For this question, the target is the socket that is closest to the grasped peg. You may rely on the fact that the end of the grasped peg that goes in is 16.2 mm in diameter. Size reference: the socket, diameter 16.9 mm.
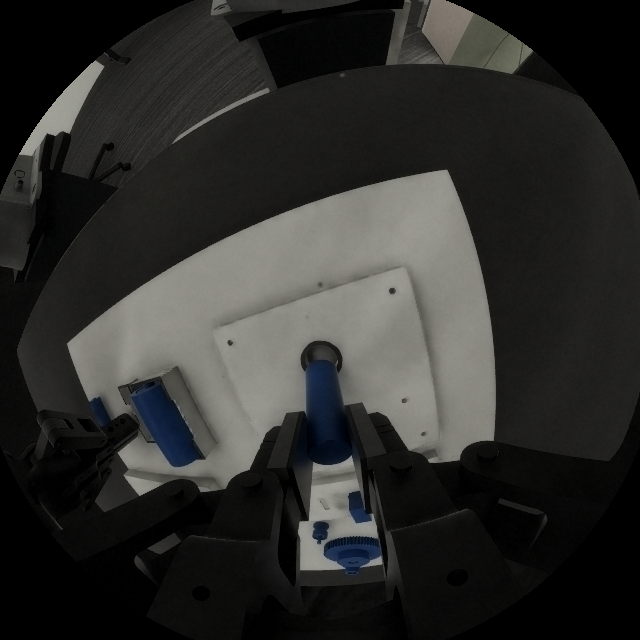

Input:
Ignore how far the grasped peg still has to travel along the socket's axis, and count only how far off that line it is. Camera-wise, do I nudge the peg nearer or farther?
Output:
nearer
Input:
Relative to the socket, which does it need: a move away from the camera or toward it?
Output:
toward
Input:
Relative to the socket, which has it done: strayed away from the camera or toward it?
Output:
away
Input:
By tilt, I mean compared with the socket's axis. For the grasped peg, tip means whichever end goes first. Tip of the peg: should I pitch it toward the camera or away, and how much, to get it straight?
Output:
Away, 12°
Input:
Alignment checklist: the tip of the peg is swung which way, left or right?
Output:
left
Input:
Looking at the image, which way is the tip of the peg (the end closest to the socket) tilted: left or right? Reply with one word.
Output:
left
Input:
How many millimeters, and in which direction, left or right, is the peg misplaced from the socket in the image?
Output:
1.3 mm, right
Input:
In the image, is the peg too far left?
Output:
No
